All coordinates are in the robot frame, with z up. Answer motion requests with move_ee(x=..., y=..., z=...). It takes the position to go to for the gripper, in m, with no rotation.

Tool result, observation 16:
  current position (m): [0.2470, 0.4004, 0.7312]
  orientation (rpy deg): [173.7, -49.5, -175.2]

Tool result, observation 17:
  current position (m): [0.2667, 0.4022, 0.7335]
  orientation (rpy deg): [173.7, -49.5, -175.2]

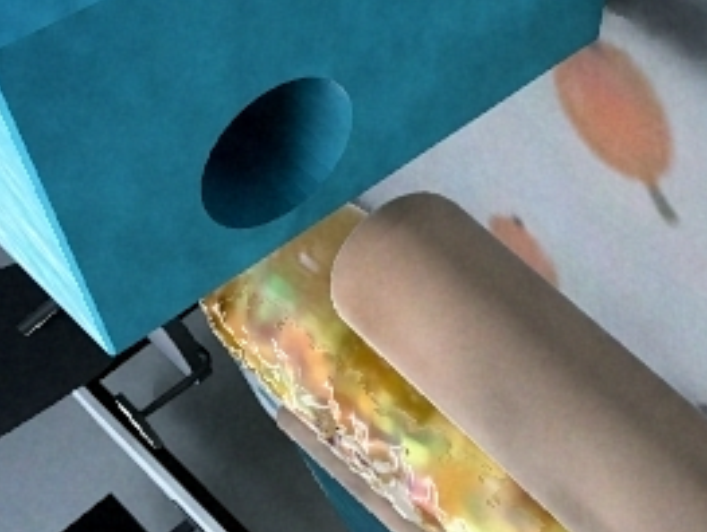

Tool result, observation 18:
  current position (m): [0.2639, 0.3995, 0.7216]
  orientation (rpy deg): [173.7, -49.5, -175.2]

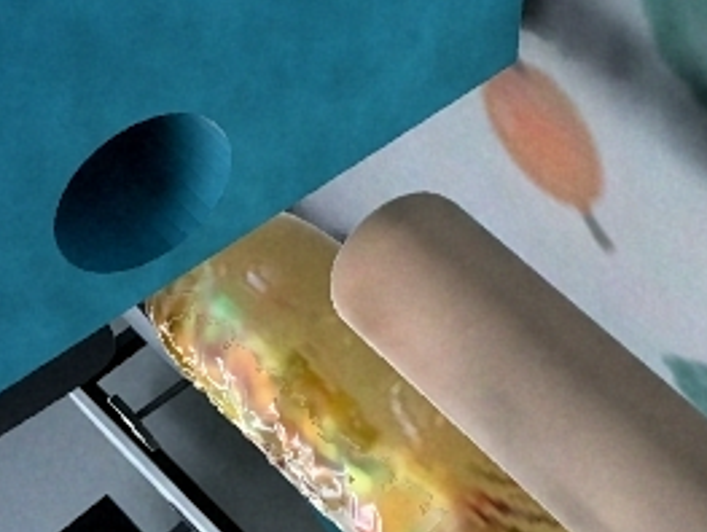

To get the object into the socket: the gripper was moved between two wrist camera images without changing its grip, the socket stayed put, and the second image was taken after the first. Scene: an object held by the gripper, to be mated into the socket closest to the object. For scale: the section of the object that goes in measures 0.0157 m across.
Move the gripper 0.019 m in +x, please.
move_ee(x=0.2829, y=0.3995, z=0.7216)
